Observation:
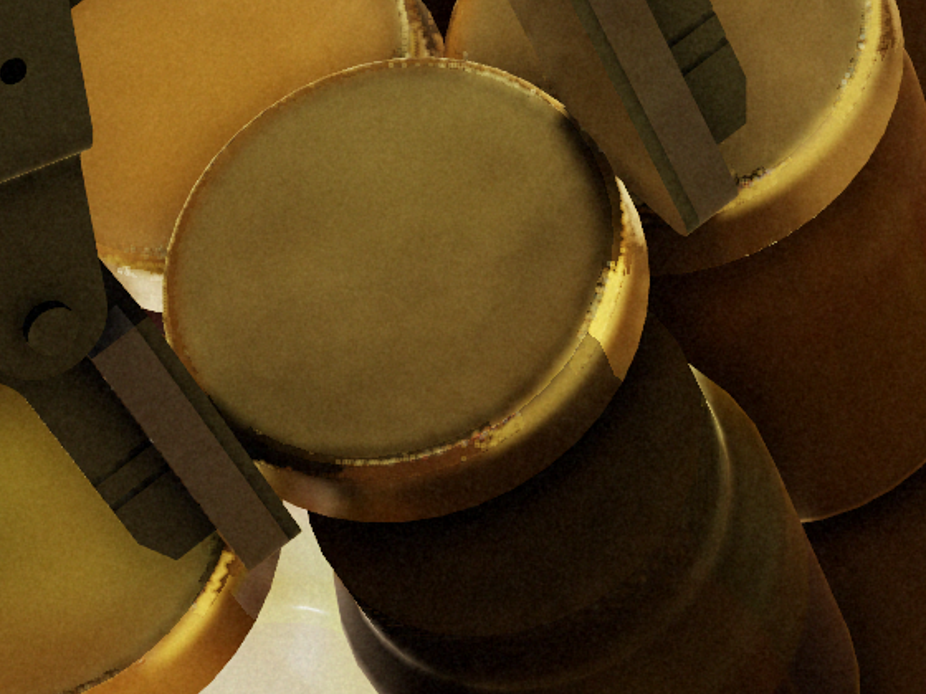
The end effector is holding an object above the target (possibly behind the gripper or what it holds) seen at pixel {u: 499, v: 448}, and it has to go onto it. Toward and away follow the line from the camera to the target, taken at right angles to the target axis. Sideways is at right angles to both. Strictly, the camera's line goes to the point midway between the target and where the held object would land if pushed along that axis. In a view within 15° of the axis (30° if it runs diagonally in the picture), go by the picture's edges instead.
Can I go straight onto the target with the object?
No. Tilt the object's top 3 degrees away from the camera, pivoting on its leading end. Shift the object 17.4 mm towards the camera. Then guide it straight on.
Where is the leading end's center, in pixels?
(412, 305)
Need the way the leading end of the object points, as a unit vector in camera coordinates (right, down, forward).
[0.22, 0.42, 0.88]
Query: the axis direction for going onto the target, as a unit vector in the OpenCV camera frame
[0.27, 0.45, 0.85]
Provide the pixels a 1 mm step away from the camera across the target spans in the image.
8.1
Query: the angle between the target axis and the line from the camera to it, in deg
32 degrees
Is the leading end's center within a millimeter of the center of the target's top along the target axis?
No
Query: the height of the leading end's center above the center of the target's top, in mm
5.5 mm
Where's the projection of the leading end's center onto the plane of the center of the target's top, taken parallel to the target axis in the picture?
(427, 331)
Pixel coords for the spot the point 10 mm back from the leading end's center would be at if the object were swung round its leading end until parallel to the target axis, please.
(384, 257)
